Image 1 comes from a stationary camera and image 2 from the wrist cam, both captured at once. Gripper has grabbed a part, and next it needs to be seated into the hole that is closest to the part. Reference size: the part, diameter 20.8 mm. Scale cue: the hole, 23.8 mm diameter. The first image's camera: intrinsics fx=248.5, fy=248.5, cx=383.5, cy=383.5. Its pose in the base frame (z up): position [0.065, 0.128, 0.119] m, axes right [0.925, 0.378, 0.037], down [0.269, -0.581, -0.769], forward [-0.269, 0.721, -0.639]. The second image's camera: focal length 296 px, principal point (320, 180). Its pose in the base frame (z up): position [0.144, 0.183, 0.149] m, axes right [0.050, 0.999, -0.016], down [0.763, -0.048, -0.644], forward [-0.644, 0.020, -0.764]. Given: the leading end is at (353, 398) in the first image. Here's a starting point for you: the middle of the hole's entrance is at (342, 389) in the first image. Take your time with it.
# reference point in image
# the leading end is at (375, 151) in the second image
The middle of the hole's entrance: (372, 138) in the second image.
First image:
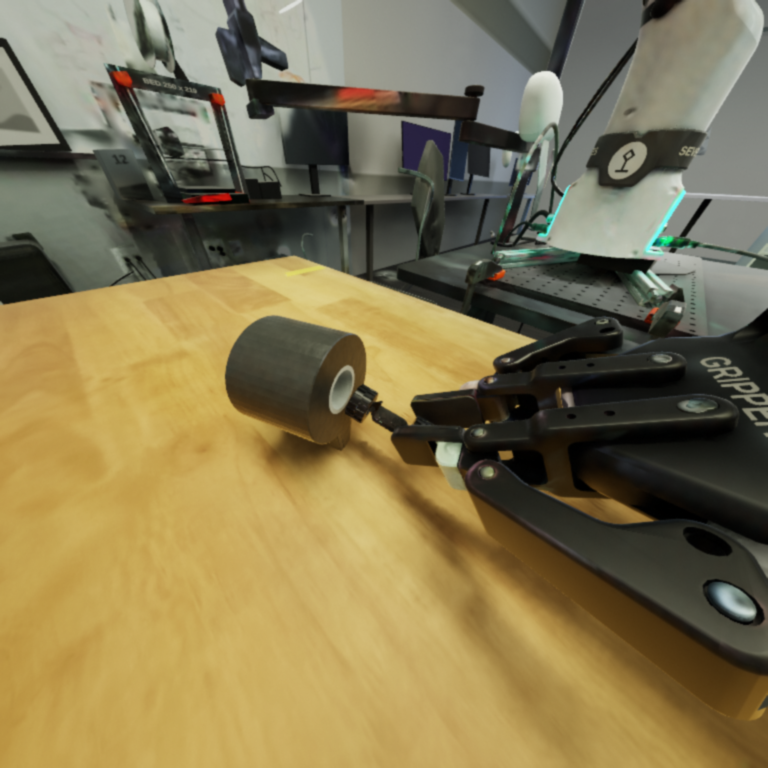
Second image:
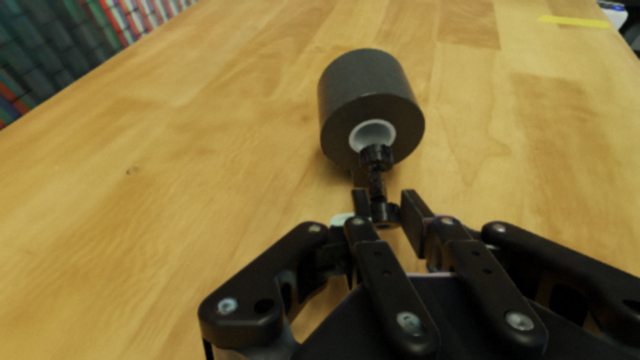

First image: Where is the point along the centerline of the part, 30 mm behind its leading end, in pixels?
(397, 424)
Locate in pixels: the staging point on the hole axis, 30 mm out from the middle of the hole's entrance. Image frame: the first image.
(391, 404)
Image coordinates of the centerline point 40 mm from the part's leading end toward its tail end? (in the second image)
(381, 212)
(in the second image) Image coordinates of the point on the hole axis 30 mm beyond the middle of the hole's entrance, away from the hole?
(380, 173)
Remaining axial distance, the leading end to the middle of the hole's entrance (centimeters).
0.6 cm
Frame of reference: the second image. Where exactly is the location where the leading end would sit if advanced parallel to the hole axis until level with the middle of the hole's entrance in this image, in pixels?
(373, 145)
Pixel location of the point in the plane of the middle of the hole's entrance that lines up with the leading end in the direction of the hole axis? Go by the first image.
(344, 395)
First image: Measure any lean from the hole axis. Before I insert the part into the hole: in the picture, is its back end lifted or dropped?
Dropped
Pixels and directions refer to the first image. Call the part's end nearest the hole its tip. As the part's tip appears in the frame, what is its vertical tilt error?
Tip tilted up
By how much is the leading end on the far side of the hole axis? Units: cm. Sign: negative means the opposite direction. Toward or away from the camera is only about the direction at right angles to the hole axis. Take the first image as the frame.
+0.6
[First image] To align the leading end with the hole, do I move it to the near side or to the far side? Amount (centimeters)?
near side, 0.6 cm
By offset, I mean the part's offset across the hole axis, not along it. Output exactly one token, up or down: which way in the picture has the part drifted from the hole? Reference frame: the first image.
down
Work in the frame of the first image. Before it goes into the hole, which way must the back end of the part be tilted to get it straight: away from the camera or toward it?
The back end must be tilted 9.4° toward the camera.
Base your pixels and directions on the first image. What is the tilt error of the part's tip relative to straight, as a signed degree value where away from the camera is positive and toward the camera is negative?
-9.4°
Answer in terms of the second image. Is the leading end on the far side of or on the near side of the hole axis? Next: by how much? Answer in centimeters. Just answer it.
far side, 0.7 cm
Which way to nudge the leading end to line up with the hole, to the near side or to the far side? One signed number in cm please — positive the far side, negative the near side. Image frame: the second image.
-0.7
